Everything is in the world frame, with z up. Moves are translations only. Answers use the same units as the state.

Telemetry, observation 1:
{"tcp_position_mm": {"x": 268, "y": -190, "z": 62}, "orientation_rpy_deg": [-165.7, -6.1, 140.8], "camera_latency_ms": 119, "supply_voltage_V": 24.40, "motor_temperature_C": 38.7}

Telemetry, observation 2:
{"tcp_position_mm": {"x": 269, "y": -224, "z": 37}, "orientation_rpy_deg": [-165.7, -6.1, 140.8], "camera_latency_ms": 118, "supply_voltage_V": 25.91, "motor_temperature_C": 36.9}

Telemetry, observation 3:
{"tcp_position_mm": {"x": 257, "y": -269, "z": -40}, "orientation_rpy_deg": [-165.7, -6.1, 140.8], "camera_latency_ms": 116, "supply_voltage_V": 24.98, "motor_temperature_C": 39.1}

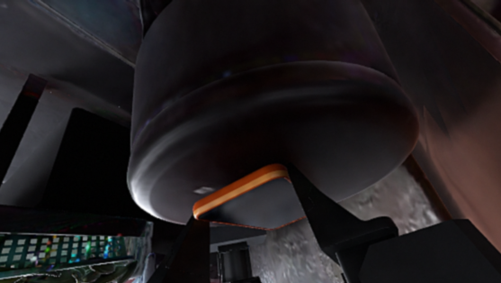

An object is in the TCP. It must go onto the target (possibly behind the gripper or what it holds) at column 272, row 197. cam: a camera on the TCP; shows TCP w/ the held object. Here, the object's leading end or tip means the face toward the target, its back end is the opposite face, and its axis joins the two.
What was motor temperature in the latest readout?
39.1 C
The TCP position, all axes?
{"x": 257, "y": -269, "z": -40}
